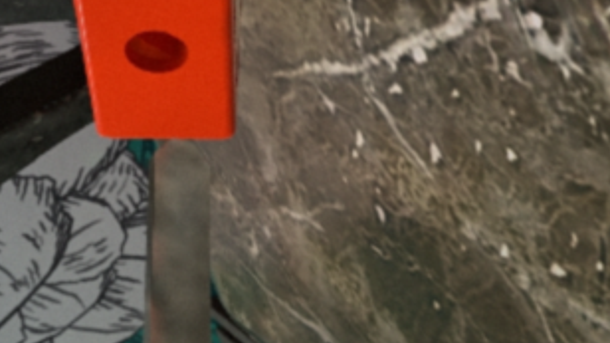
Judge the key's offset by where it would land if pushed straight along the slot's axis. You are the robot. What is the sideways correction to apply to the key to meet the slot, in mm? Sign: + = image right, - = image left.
-3.9 mm

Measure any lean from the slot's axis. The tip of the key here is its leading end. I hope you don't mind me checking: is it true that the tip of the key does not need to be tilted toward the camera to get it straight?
Yes

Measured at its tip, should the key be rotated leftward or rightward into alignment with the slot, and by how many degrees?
Rightward, 2.8°

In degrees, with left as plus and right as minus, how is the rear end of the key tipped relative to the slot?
-2.8°

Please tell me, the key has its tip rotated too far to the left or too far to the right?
Too far to the left.
